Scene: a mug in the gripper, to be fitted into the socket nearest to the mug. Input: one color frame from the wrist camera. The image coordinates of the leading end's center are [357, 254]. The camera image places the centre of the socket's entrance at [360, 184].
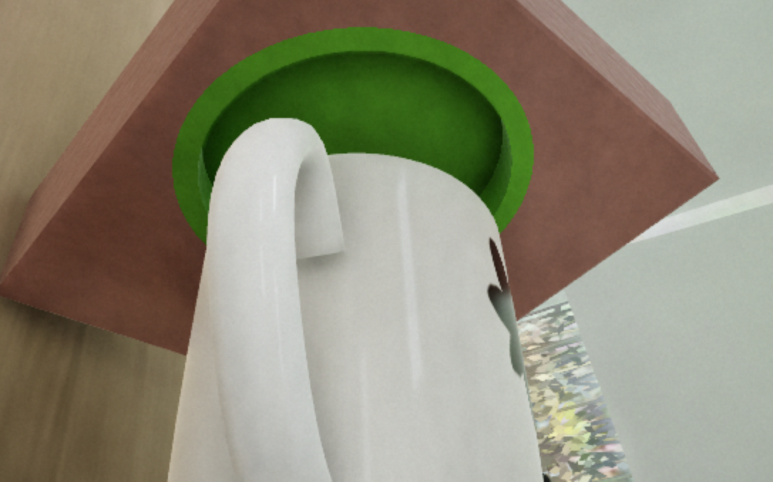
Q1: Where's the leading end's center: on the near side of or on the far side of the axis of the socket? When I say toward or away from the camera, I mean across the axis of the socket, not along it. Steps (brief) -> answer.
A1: Leading end at [357, 254], socket at [360, 184]
Gap along the axis ≈ 5.8 mm
Pushed straight in, it lands at [355, 237]
Its miss has a component of 52.1 px to the far side
Scale that way ≈ 2.88 px/mm
Offset = 52.1 / 2.88 = 18.1 mm
Answer: Far side

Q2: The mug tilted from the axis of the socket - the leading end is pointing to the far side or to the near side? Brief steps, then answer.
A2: If it were straight, the mug would be seen about 48° from end-on
It's seen about 51° from end-on
Its rear end leans 51 - 48 = 3° to the far side, so its leading end points to the near side
Answer: Near side

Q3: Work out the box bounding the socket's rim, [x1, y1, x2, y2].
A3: [198, 50, 511, 283]

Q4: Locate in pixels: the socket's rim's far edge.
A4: [369, 282]

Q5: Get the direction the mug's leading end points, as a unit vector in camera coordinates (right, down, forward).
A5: [-0.08, -0.73, 0.68]

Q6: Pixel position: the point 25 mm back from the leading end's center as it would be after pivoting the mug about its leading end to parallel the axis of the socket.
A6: [364, 338]

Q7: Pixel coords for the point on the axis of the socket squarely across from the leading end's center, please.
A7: [362, 201]
